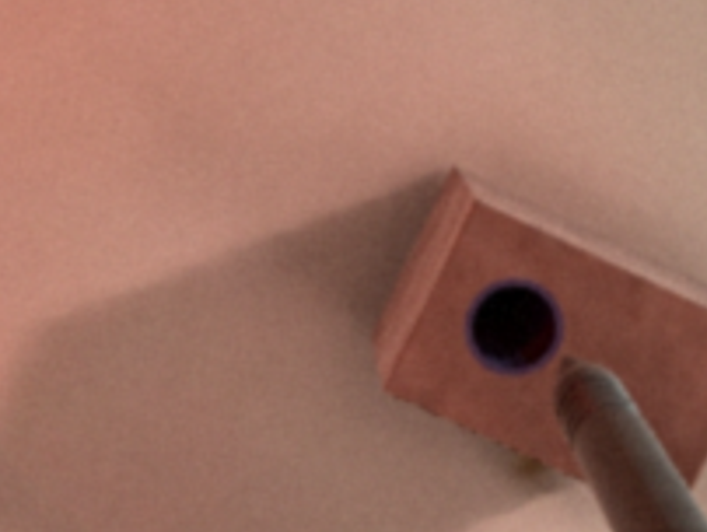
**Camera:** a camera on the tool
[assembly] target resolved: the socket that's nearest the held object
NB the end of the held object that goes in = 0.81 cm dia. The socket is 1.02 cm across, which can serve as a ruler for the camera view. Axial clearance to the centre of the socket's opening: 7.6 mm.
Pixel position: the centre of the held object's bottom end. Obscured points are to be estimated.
[564, 358]

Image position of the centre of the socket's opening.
[514, 327]

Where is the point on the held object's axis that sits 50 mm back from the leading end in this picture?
[647, 506]

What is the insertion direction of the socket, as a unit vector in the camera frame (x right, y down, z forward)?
[-0.04, -0.15, 0.99]

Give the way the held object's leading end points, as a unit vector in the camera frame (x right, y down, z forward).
[-0.06, -0.22, 0.97]

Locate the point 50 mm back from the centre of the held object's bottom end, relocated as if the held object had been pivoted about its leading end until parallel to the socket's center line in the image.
[636, 470]

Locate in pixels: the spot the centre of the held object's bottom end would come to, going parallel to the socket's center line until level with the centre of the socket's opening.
[555, 344]

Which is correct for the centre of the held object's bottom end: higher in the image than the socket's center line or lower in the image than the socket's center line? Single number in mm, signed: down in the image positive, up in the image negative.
2.2

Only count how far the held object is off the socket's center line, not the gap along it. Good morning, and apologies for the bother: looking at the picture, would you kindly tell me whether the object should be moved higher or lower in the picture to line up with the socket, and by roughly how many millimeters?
Higher, by 2.2 mm

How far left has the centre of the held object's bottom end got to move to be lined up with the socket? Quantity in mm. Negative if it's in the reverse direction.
5.1

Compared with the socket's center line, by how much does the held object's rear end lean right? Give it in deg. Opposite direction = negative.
1.3

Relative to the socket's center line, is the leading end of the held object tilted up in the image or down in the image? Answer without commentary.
up

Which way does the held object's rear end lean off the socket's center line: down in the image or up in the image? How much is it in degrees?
down, 4.1 deg
